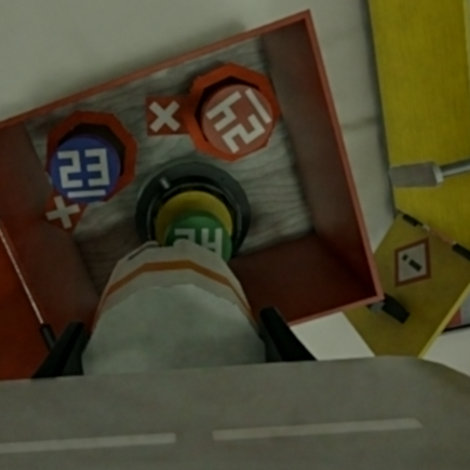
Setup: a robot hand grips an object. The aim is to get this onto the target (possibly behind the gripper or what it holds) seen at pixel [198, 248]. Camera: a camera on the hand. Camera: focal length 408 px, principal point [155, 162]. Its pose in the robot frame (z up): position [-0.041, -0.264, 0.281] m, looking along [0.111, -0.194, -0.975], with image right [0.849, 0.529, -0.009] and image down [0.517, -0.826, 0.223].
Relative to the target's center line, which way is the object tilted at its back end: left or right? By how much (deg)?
0°
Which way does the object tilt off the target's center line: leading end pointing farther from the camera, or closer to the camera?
farther
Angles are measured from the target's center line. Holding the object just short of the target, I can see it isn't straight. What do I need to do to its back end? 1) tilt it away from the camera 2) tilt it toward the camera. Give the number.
1
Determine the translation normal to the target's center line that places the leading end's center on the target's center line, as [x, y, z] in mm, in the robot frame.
[0.8, 23.5, 0.0]
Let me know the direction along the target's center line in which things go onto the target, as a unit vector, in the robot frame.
[0.00, 0.00, -1.00]
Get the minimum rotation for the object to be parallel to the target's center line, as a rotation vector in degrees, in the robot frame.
[4, 4, 0]
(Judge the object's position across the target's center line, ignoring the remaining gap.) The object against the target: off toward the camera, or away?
away
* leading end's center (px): [172, 305]
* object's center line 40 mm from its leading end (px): [173, 358]
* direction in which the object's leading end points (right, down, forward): [0.03, -0.13, 0.99]
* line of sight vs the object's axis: 27°
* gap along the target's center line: 19.0 mm
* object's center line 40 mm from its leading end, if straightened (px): [175, 368]
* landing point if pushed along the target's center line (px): [171, 284]
